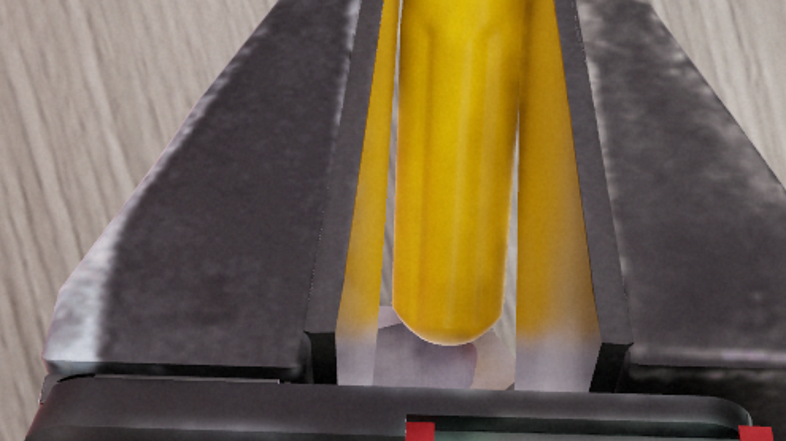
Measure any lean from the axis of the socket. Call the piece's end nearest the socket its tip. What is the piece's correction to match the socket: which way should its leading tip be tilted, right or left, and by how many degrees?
Right, 4.0 degrees
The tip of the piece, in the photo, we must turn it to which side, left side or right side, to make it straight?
right
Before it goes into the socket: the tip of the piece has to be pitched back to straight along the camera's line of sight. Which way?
Away from the lens
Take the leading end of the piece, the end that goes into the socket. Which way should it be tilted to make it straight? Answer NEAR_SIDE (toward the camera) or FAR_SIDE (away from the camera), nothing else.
FAR_SIDE
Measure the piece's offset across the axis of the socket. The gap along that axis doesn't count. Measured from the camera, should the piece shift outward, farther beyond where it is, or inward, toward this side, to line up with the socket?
Inward
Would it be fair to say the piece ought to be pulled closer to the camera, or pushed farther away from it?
pulled
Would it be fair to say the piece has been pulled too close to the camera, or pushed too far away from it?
pushed
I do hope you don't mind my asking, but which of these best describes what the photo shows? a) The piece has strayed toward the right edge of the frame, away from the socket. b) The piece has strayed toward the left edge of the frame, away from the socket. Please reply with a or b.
a
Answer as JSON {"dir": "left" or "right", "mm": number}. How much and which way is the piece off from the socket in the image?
{"dir": "right", "mm": 6.4}
